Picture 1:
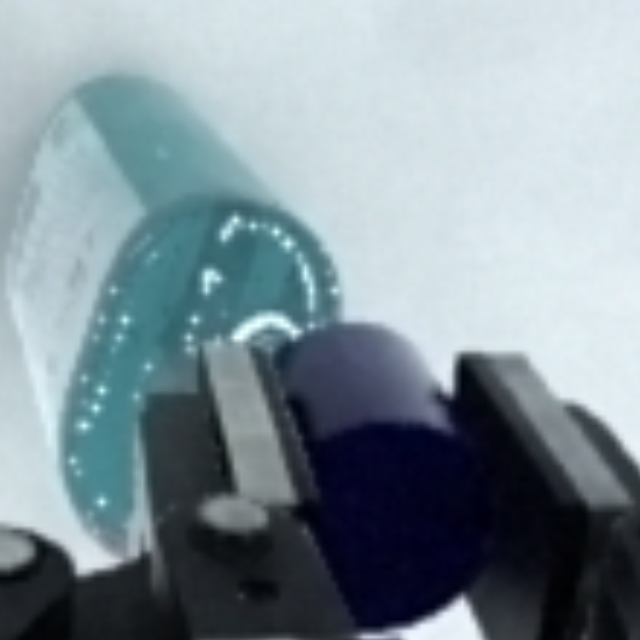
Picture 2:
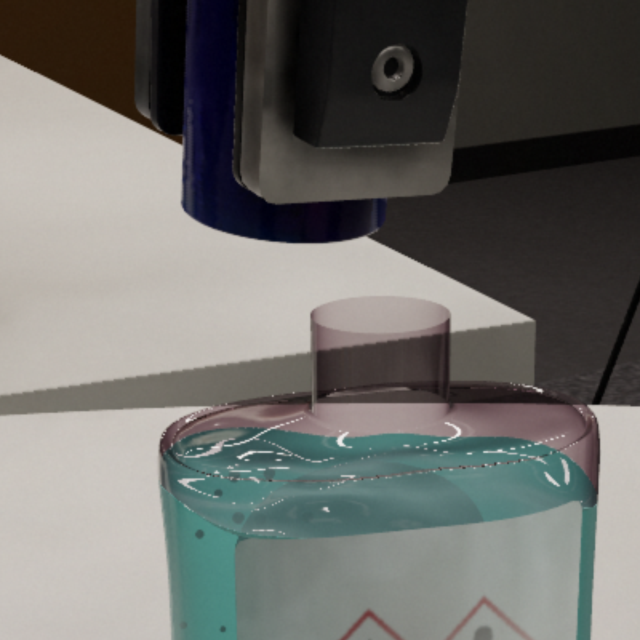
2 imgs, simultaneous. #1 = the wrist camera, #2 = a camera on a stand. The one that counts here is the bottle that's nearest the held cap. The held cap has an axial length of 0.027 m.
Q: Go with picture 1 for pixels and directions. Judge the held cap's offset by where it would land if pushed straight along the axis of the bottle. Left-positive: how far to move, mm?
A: 10.8 mm

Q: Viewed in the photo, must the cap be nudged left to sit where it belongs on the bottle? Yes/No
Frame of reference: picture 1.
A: Yes

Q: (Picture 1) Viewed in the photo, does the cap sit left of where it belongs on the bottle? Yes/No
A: No

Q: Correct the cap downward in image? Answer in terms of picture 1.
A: Yes

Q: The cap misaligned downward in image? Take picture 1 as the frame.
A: No

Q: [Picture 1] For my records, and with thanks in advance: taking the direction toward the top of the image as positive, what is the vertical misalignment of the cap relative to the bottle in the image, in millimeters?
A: +6.2 mm

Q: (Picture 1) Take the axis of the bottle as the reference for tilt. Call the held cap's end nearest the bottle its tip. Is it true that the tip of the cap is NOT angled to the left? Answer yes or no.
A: yes

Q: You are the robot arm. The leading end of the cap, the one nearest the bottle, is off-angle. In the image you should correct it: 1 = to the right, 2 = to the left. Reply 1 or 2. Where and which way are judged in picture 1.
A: 2

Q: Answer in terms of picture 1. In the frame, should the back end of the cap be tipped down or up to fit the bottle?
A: up

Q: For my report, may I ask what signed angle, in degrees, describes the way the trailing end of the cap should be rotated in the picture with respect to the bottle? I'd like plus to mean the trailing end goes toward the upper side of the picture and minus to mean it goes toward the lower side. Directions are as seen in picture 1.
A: +3°

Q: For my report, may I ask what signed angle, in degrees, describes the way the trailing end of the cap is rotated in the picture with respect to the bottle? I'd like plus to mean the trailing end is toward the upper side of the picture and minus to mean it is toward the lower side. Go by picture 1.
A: -3°
